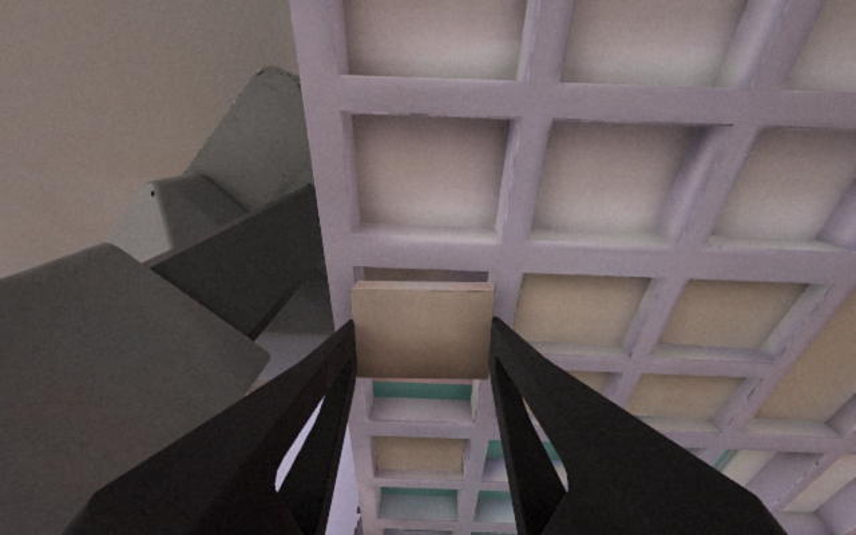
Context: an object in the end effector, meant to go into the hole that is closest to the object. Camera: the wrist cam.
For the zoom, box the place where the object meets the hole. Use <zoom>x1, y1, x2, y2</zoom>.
<zoom>300, 180, 590, 470</zoom>
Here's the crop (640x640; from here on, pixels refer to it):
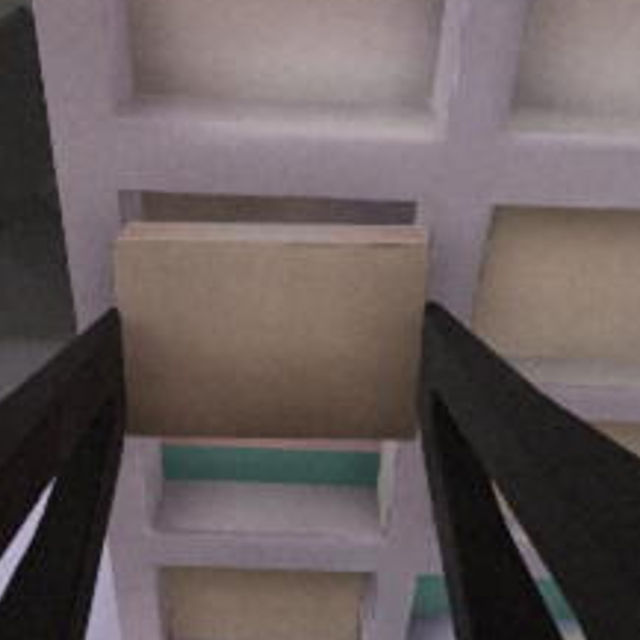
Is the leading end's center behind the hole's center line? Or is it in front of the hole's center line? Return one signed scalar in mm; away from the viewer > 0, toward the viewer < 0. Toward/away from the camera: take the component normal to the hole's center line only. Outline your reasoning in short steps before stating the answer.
Leading end at (272, 319), hole at (275, 292)
Gap along the axis ≈ 5.0 mm
Pushed straight in, it lands at (273, 302)
Its miss has a component of 10.5 px away from the viewer
Scale that way ≈ 4.27 px/mm
Offset = 10.5 / 4.27 = 2.5 mm
Final answer: 2.5
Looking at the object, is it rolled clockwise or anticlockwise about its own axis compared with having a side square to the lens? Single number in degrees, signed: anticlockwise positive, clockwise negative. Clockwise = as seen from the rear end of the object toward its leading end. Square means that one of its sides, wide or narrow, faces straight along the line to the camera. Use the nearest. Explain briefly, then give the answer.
Across its leading end, its midline runs from (133, 317) to (413, 320)
Square to the camera, that would run from (133, 310) to (412, 327)
So it's rolled about 3° anticlockwise
Final answer: 3
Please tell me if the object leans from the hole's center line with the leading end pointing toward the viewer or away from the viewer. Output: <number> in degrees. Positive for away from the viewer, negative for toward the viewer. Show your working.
Leading end at (272, 319)
10 mm back along its center line: (271, 345)
If it were straight, that would be at (270, 355)
The difference has a component of 8.9 px toward the viewer
At about 4.57 px/mm, that's 8.9 / 4.57 = 1.9 mm
Its rear end leans asin(1.9 / 10) = 11° that way, so its leading end points away from the viewer
Final answer: 11
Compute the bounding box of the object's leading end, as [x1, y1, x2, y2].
[127, 221, 419, 409]
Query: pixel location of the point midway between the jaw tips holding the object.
(272, 331)
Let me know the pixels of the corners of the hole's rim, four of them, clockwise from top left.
(119, 190), (437, 202), (409, 380), (136, 369)
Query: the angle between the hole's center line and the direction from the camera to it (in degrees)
35
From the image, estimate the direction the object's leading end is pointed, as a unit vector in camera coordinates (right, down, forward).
[0.01, -0.26, 0.97]
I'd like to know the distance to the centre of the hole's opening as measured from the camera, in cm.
12.3 cm
